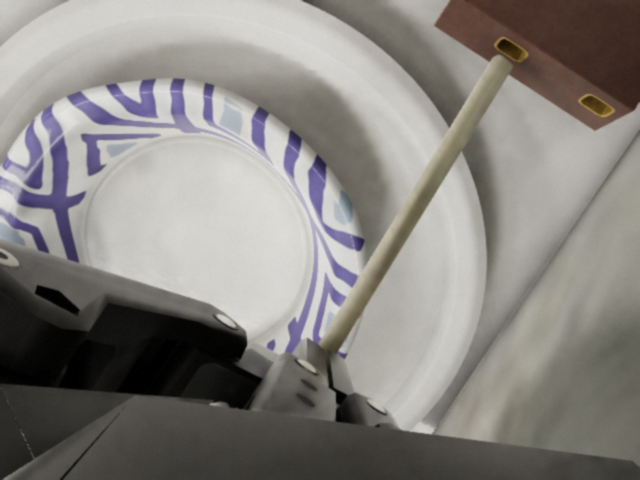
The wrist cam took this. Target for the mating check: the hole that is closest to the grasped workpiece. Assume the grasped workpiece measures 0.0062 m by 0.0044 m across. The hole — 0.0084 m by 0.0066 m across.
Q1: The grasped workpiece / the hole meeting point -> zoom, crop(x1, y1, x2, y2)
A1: crop(430, 40, 540, 150)
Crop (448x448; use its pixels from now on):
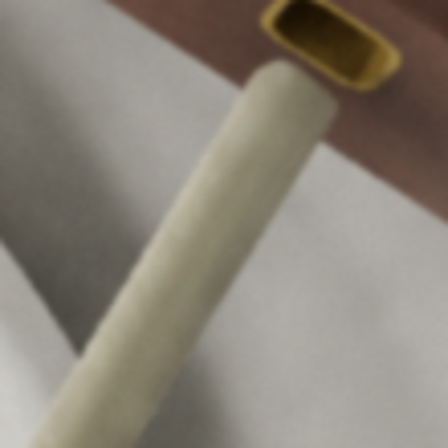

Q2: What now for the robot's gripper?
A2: Roll the grasped workpiece 10 degrees counterclockwise, as seen from its rear end. Then push it straight in.

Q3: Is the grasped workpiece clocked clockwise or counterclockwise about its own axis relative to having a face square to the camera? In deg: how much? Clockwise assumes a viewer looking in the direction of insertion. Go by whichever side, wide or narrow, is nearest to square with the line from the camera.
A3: Clockwise, 18 degrees

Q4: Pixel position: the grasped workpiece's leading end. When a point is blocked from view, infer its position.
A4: (299, 87)

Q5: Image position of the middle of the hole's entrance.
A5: (330, 40)

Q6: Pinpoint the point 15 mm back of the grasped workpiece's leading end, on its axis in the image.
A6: (197, 253)

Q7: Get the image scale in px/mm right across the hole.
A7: 13.9

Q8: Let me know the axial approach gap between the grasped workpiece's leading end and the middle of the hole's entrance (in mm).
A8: 4.5 mm

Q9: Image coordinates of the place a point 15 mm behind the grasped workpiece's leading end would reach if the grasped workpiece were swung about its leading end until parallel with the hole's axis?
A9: (198, 254)

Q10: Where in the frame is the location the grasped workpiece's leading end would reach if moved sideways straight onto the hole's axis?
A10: (300, 89)

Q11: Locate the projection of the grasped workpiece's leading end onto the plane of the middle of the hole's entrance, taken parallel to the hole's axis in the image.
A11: (329, 37)
